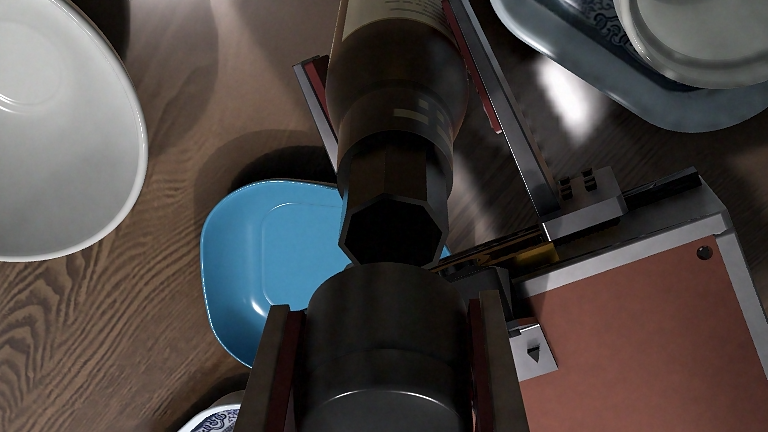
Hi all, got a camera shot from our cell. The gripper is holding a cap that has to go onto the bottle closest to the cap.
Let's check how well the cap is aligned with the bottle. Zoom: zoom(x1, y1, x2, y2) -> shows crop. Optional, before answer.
zoom(180, 32, 580, 432)
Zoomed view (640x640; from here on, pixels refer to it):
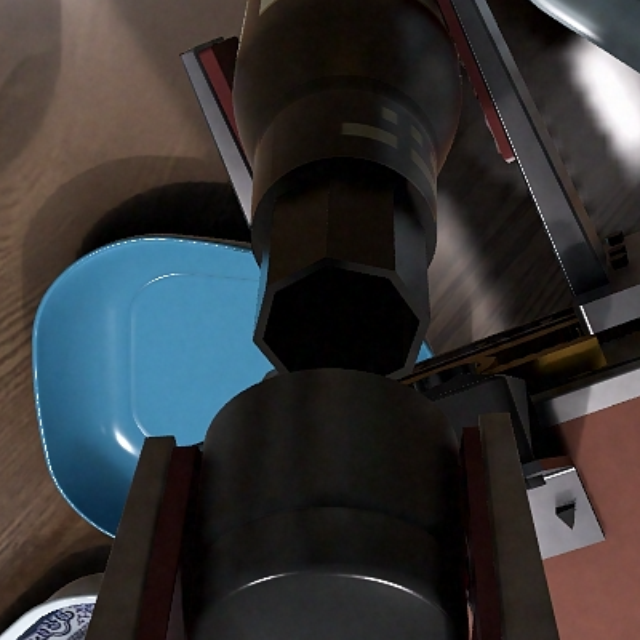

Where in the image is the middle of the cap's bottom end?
(331, 458)

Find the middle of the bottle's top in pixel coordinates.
(340, 330)

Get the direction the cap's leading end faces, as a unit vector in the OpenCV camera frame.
[0.01, -0.67, 0.74]

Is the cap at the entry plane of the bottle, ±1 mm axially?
no

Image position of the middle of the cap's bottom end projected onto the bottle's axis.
(336, 484)

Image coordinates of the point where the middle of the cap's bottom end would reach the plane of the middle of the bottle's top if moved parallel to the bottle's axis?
(335, 306)

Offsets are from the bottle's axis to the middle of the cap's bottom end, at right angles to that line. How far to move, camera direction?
4.3 mm away from the camera.

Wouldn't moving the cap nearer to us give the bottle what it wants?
No

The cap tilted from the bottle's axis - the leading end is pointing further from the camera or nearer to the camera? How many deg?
nearer, 6°

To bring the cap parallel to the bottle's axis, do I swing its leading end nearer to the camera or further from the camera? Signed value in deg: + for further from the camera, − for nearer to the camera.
6

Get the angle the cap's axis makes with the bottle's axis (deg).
6°
